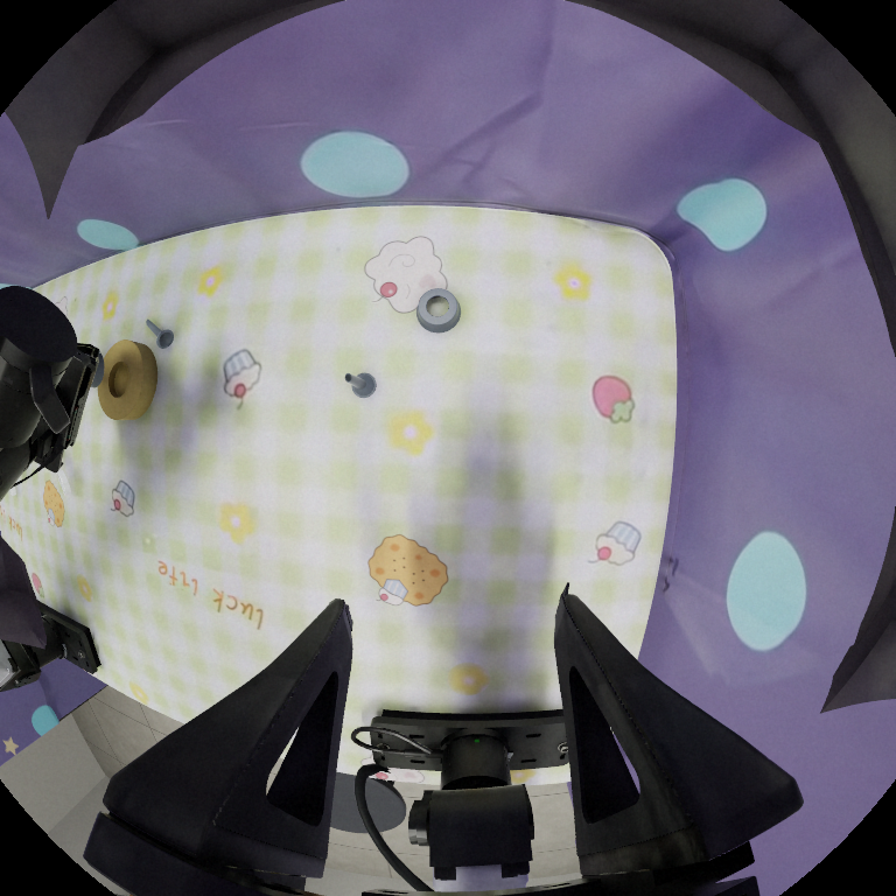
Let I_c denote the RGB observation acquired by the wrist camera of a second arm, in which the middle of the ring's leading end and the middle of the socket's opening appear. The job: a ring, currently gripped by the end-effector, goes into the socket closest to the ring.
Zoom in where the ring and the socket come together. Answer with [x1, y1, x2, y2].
[50, 300, 170, 420]
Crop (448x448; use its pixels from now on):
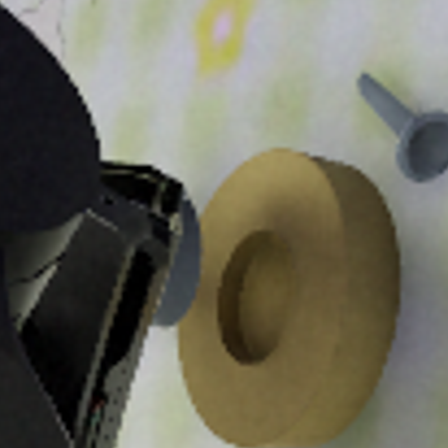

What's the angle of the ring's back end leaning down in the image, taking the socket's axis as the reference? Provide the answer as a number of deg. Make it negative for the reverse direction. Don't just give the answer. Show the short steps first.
Leading end at [167, 258]
10 mm back along its center line: [138, 258]
If it were straight, that would be at [139, 253]
The difference has a component of 4.6 px down in the image
At about 4.01 px/mm, that's 4.6 / 4.01 = 1.1 mm
Its back end leans asin(1.1 / 10) = 6° that way, so its leading end points up in the image
Answer: 6

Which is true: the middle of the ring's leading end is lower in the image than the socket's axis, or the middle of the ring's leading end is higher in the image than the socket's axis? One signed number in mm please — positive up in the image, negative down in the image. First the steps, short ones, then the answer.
Leading end at [167, 258], socket at [254, 296]
Gap along the axis ≈ 36.2 mm
Pushed straight in, it lands at [261, 272]
Its miss has a component of 25.1 px up in the image
Scale that way ≈ 3.66 px/mm
Offset = 25.1 / 3.66 = 6.9 mm
Answer: 6.9

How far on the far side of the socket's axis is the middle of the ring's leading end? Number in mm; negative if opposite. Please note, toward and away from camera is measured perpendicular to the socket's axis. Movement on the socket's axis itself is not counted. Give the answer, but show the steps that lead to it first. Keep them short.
Leading end at [167, 258], socket at [254, 296]
Gap along the axis ≈ 36.2 mm
Pushed straight in, it lands at [261, 272]
Its miss has a component of 3.3 px towards the camera
Scale that way ≈ 2.01 px/mm
Offset = 3.3 / 2.01 = 1.6 mm
Answer: -1.6
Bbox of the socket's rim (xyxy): [217, 229, 294, 364]
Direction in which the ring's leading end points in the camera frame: [0.06, -0.16, 0.99]
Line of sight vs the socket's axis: 51°
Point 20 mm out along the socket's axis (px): [203, 289]
